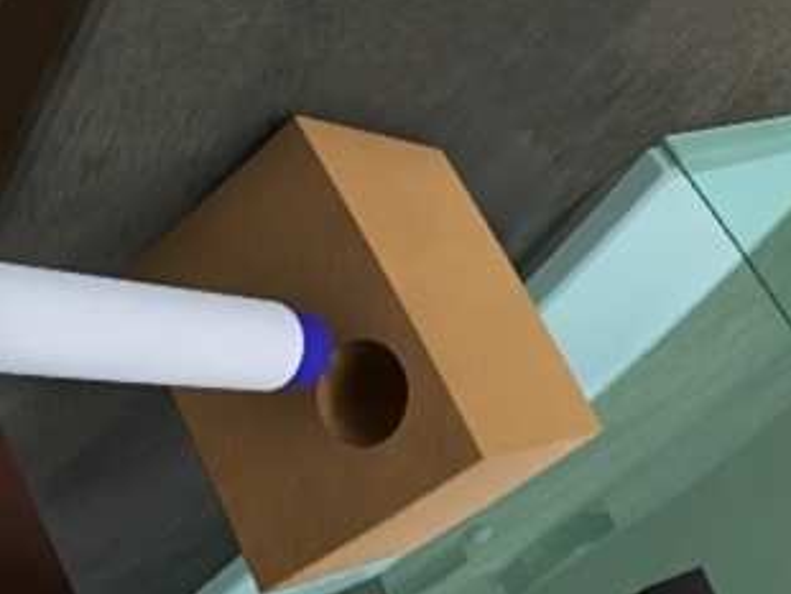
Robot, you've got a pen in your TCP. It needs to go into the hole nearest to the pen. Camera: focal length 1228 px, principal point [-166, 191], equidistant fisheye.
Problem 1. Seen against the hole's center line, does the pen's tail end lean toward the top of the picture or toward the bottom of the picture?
up
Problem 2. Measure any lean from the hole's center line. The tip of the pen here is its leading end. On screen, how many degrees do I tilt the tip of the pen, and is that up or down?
5°, up
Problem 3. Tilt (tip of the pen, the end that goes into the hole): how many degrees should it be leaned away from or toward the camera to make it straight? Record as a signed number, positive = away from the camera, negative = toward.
4°
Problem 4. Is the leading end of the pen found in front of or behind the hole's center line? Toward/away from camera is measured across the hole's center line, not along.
behind
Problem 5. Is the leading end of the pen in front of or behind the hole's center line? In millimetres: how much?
5.4 mm behind
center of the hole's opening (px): [361, 393]
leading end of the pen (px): [302, 349]
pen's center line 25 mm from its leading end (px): [191, 337]
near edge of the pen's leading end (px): [333, 347]
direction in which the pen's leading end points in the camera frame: [0.86, 0.15, 0.50]
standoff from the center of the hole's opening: 7.8 mm
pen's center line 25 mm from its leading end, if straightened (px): [201, 352]
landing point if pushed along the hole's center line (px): [330, 348]
